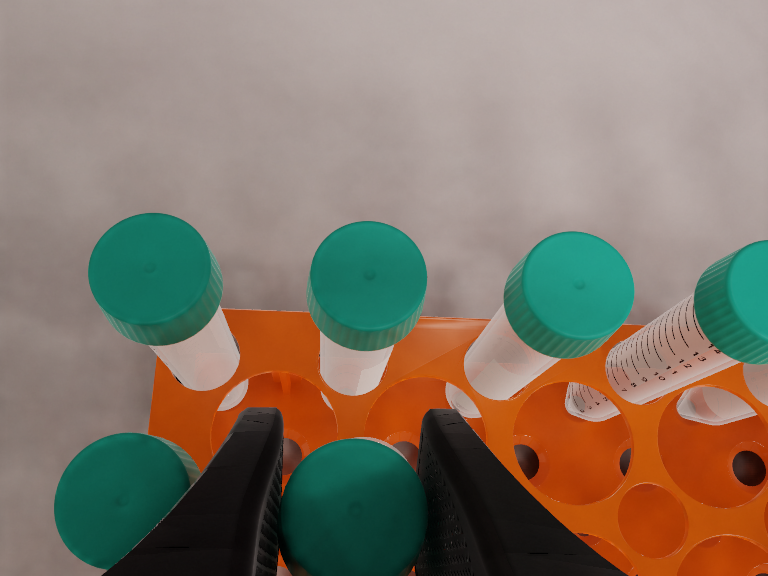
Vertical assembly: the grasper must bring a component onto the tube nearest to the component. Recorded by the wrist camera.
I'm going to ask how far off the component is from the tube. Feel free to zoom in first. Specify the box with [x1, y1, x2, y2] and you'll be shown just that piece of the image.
[180, 306, 450, 576]
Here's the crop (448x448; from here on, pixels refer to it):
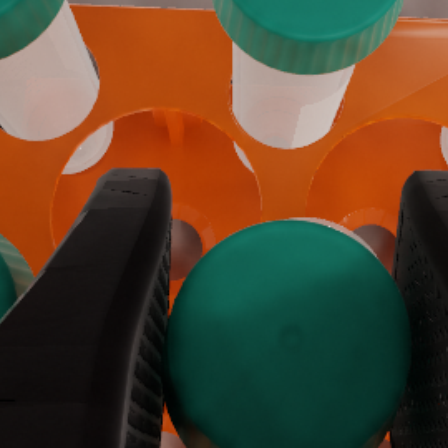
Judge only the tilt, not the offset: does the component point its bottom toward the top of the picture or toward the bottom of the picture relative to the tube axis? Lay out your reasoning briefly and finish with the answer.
Bottom at (283, 365)
10 mm back along its center line: (289, 340)
If it were straight, that would be at (288, 362)
The difference has a component of 22.5 px toward the top of the picture
At about 12.93 px/mm, that's 22.5 / 12.93 = 1.7 mm
Its rear end leans asin(1.7 / 10) = 10° that way, so its bottom points toward the bottom of the picture
Answer: down
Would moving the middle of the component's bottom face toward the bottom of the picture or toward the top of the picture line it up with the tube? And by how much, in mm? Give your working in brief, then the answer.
Bottom at (283, 365), tube at (304, 306)
Gap along the axis ≈ 4.0 mm
Pushed straight on, it lands at (281, 366)
Its miss has a component of 60.1 px toward the bottom of the picture
Scale that way ≈ 11.33 px/mm
Offset = 60.1 / 11.33 = 5.3 mm
Answer: up, 5.3 mm
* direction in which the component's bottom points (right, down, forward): [-0.09, 0.48, 0.87]
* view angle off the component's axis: 12°
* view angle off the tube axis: 5°
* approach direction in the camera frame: [-0.08, 0.32, 0.94]
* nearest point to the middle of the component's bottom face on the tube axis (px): (306, 303)
